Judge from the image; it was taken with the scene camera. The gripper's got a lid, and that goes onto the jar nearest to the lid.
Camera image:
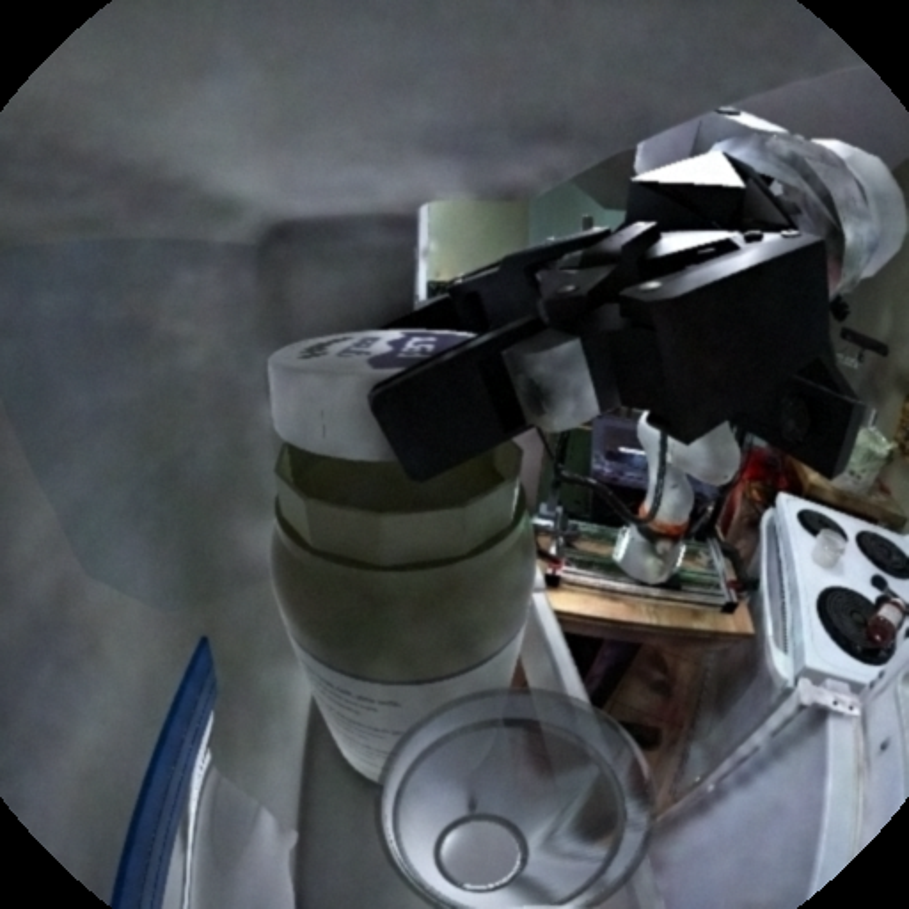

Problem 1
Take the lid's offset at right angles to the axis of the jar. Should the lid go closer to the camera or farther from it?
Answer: Closer
